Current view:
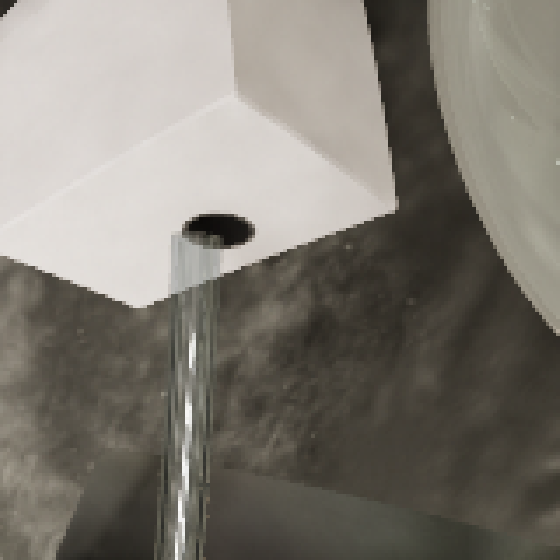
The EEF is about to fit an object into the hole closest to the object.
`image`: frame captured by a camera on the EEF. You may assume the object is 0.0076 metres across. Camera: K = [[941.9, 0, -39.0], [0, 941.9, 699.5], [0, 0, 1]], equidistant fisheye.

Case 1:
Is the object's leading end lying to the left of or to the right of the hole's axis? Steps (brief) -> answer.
Leading end at (197, 234), hole at (219, 230)
Gap along the axis ≈ 3.8 mm
Pushed straight in, it lands at (196, 213)
Its miss has a component of 22.0 px to the left
Scale that way ≈ 6.6 px/mm
Offset = 22.0 / 6.6 = 3.3 mm
Final answer: Left
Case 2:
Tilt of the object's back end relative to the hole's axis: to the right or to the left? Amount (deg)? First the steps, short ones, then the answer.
Leading end at (197, 234)
30 mm back along its center line: (188, 432)
If it were straight, that would be at (199, 422)
The difference has a component of 12.9 px to the left
At about 6.92 px/mm, that's 12.9 / 6.92 = 1.9 mm
Its back end leans asin(1.9 / 30) = 4° that way, so its leading end points to the right
Final answer: Left, 4 degrees
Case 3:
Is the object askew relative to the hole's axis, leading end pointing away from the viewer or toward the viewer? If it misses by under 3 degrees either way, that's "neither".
Toward
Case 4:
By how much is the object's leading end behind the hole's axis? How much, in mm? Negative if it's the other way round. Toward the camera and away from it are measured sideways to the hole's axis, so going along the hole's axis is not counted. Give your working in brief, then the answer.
Leading end at (197, 234), hole at (219, 230)
Gap along the axis ≈ 3.8 mm
Pushed straight in, it lands at (196, 213)
Its miss has a component of 17.5 px toward the viewer
Scale that way ≈ 3.28 px/mm
Offset = 17.5 / 3.28 = 5.3 mm
Final answer: -5.3
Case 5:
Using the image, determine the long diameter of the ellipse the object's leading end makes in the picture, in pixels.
51 px
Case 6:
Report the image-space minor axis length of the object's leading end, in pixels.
6 px
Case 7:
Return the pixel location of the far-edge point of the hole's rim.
(219, 246)
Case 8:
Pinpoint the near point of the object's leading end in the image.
(195, 231)
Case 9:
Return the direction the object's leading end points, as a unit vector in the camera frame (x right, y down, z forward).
[0.02, -0.93, -0.37]
